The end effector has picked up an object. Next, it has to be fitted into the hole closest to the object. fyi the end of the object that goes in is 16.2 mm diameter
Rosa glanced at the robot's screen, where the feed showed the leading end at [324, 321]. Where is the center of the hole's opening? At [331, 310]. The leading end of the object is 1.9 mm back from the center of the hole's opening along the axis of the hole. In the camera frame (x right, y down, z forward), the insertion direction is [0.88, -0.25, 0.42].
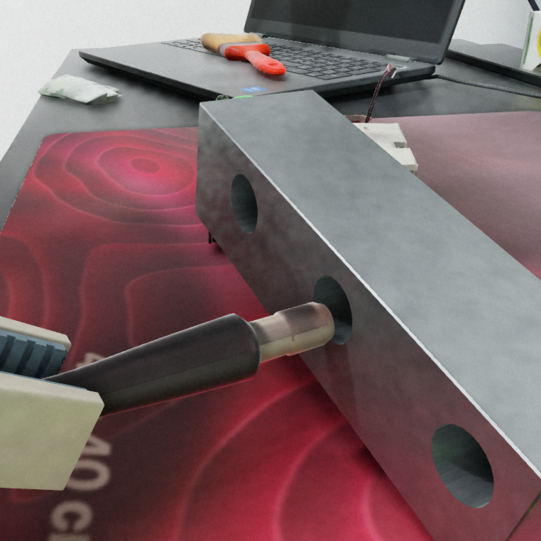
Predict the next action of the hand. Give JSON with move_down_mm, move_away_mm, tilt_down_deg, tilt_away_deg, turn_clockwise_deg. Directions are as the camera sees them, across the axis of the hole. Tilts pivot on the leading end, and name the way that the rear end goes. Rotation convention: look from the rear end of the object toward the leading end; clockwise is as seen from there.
{"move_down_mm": -2.2, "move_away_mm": -1.9, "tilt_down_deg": 0, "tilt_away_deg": 0, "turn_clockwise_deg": 0}

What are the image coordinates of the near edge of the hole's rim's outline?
[349, 304]

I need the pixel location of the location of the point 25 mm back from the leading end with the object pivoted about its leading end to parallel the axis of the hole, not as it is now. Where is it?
[235, 347]

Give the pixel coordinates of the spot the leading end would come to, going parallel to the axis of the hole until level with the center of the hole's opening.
[330, 319]

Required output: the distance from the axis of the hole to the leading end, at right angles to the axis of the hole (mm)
3
